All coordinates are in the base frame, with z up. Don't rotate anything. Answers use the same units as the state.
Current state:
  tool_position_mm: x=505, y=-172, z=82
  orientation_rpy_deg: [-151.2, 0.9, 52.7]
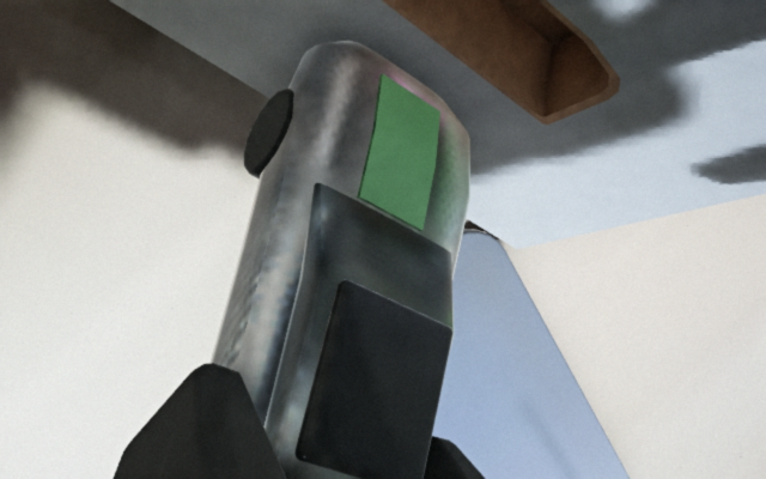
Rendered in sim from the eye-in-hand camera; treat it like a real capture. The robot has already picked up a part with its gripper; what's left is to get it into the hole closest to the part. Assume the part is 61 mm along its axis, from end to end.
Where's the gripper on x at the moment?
505
